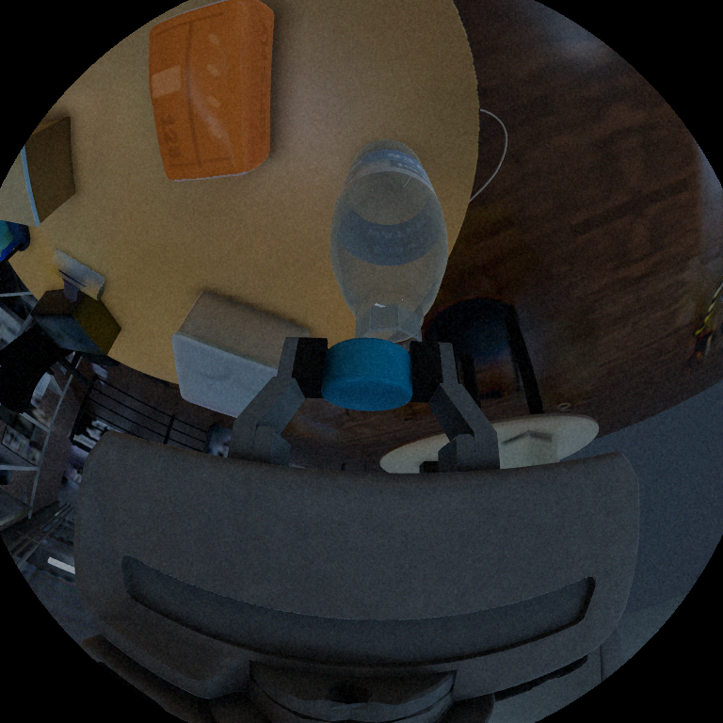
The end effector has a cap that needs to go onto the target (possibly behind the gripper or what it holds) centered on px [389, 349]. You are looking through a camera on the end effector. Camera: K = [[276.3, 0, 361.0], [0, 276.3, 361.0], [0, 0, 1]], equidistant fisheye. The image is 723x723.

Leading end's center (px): (368, 359)
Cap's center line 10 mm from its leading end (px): (367, 384)
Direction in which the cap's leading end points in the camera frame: [0.05, -0.89, 0.46]
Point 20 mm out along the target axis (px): (389, 399)
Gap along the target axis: 3 mm
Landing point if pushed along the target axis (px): (368, 352)
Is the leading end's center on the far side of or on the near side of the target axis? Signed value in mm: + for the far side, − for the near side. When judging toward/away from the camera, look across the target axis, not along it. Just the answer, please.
+2
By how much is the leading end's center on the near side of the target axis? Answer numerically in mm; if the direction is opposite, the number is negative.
-2
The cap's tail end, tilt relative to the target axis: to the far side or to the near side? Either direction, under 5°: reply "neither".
Far side
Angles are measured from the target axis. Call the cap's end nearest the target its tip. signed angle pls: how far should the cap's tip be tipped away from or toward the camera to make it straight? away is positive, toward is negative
+6.5°
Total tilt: 6.5°
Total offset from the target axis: 8 mm
